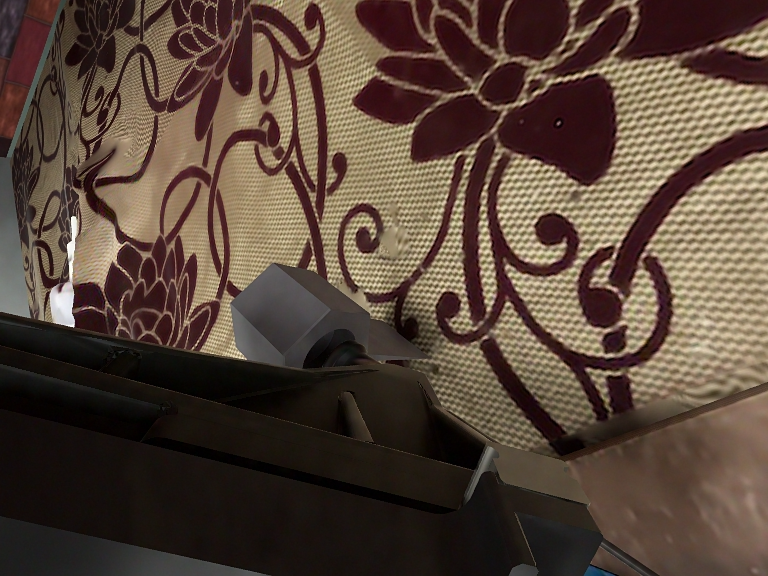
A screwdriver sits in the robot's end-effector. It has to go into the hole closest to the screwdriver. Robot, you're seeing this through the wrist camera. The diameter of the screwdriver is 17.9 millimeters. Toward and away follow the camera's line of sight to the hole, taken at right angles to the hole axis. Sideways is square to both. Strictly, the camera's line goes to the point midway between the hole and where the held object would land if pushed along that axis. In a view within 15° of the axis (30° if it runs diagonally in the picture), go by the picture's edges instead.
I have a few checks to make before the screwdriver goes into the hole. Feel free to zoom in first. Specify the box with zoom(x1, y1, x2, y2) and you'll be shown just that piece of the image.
zoom(270, 300, 380, 410)
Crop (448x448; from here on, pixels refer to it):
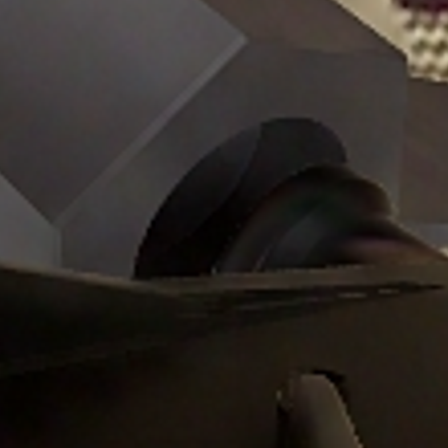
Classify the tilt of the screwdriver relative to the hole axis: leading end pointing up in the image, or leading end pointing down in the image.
Down
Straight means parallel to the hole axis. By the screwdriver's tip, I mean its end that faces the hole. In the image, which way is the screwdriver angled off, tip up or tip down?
Tip down
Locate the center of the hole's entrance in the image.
(244, 232)
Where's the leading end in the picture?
(282, 258)
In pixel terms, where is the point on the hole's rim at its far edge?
(299, 282)
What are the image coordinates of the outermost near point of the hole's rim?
(182, 177)
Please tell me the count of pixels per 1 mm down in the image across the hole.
12.7
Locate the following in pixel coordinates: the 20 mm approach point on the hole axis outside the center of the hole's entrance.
(406, 379)
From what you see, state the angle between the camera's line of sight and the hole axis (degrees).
54°
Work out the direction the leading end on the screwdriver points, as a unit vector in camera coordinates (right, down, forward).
[-0.76, -0.40, 0.51]
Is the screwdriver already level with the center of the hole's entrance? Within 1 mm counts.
No
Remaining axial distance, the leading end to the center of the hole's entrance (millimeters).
4.7 mm
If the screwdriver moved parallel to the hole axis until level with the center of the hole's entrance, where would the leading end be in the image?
(247, 226)
